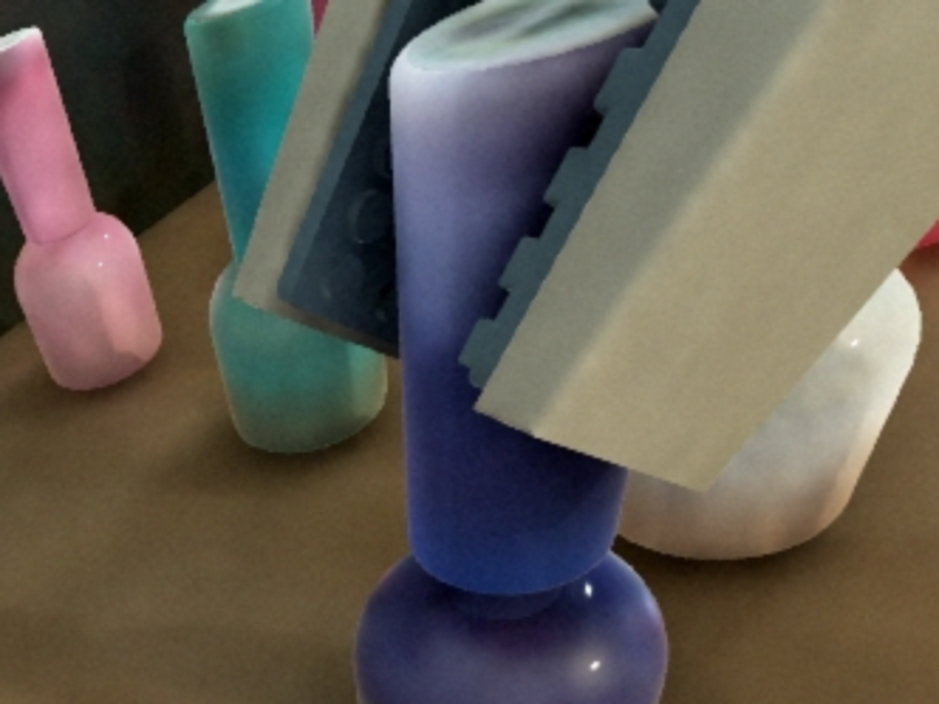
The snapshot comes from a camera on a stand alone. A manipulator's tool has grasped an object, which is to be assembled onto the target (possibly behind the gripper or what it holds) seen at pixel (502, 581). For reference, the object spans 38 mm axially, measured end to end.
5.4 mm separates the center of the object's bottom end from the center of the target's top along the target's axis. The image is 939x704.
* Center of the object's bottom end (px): (506, 534)
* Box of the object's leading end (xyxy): [408, 476, 615, 599]
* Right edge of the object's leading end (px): (615, 532)
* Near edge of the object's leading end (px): (502, 600)
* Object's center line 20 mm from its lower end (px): (523, 319)
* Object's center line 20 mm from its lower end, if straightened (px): (519, 323)
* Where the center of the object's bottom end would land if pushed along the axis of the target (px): (503, 576)

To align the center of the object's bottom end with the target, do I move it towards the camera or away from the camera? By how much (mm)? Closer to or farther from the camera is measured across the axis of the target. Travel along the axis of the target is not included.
0.6 mm towards

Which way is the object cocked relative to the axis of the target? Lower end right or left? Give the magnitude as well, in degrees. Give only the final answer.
1 degree left
